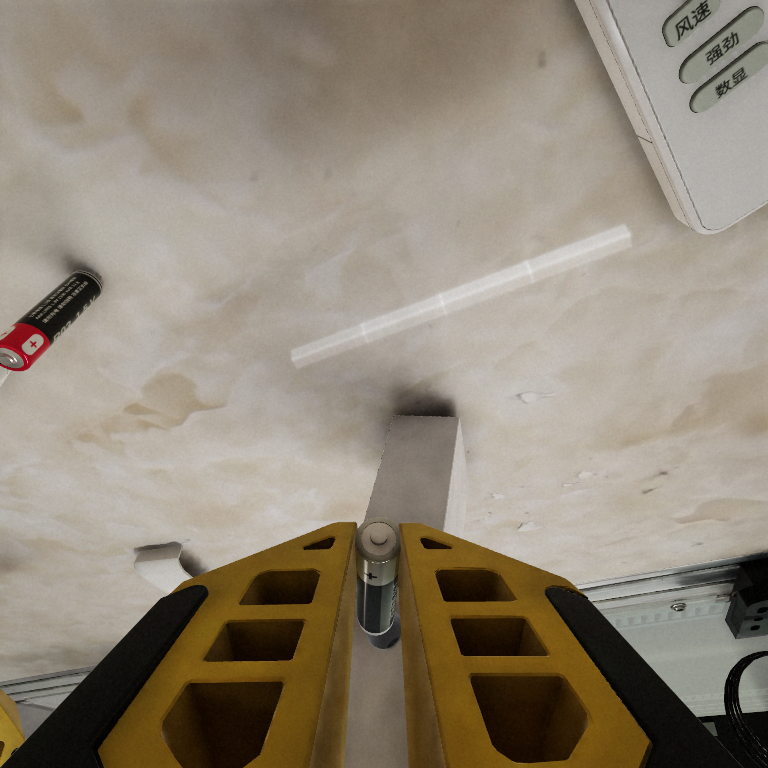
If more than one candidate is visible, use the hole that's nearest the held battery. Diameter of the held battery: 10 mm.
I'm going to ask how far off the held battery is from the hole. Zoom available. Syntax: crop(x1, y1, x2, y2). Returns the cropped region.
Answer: crop(290, 540, 450, 700)
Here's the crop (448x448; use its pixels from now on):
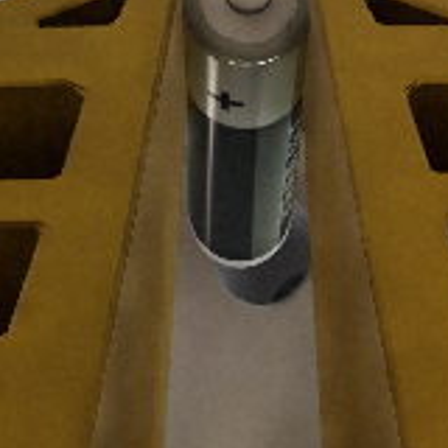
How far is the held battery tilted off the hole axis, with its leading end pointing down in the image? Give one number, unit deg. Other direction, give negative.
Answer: 0
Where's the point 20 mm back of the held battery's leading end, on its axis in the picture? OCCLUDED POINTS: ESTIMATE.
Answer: (243, 127)
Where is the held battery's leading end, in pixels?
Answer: (240, 213)
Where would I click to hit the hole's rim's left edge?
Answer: (215, 251)
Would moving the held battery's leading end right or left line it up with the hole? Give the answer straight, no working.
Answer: Left
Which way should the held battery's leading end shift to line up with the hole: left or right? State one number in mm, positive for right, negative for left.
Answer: -1
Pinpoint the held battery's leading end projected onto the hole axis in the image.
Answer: (229, 192)
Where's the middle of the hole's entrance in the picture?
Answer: (264, 248)
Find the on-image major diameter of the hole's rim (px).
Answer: 111
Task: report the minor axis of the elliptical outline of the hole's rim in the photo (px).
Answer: 96
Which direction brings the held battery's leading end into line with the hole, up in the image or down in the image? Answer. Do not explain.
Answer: Up
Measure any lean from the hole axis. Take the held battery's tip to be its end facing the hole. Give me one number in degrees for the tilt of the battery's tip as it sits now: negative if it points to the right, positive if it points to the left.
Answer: +14°
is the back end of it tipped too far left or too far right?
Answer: right
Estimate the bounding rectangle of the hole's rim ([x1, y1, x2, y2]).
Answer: [215, 194, 312, 305]
